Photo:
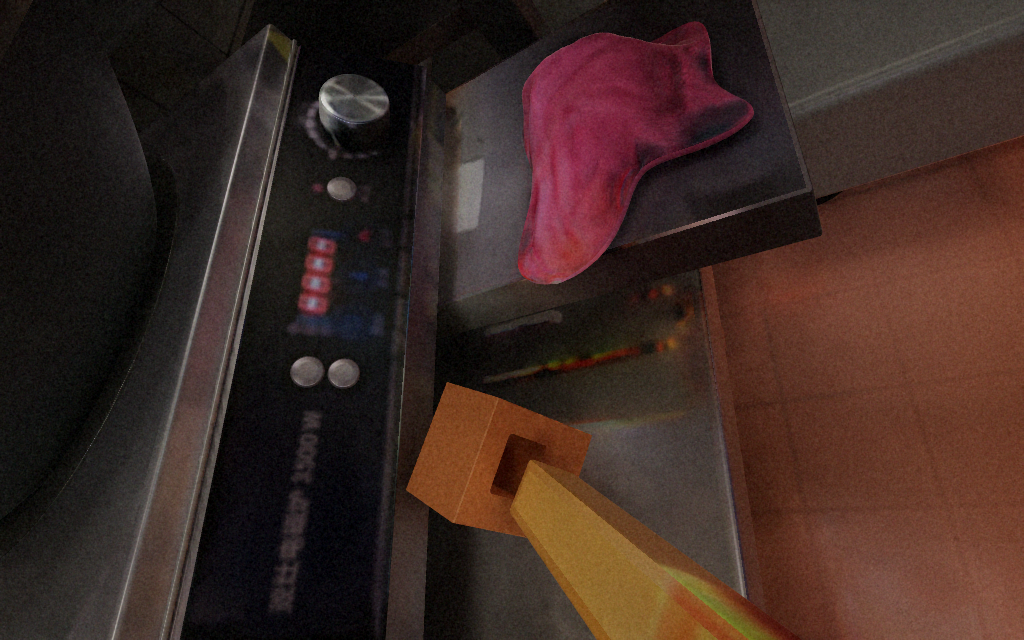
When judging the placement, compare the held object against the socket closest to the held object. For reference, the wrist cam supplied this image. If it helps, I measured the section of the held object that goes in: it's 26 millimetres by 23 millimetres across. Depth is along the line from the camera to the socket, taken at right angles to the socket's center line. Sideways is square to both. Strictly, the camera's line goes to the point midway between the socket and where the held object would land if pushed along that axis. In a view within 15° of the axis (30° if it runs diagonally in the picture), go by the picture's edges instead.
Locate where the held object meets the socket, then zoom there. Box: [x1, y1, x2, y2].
[380, 250, 770, 640]
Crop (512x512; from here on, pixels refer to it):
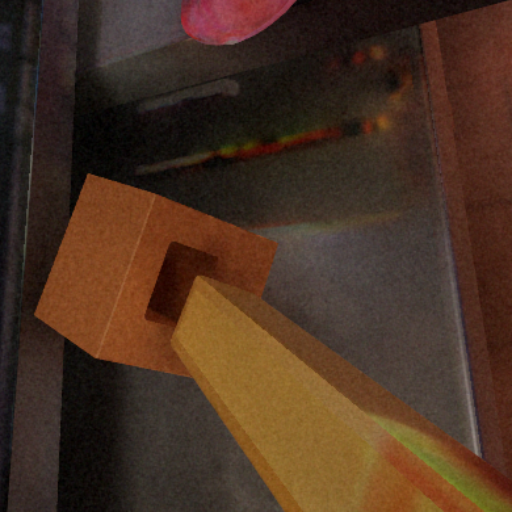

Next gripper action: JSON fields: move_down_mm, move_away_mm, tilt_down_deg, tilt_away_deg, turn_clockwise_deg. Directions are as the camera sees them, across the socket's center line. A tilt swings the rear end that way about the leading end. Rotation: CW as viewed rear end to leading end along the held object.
{"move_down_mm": -5.2, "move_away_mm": -6.2, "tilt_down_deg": -8, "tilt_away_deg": 21, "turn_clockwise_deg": 1}

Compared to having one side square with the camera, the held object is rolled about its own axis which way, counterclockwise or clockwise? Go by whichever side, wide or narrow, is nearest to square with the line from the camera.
counterclockwise
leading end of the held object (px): (211, 318)
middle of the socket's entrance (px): (182, 287)
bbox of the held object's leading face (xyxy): [167, 272, 254, 363]
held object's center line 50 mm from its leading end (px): (272, 380)
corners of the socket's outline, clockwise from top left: (170, 240), (219, 257), (194, 332), (142, 319)
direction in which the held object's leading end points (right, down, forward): [-0.27, -0.01, 0.96]

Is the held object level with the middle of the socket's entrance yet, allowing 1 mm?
no
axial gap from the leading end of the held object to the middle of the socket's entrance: 12.4 mm
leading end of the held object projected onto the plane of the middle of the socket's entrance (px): (188, 307)
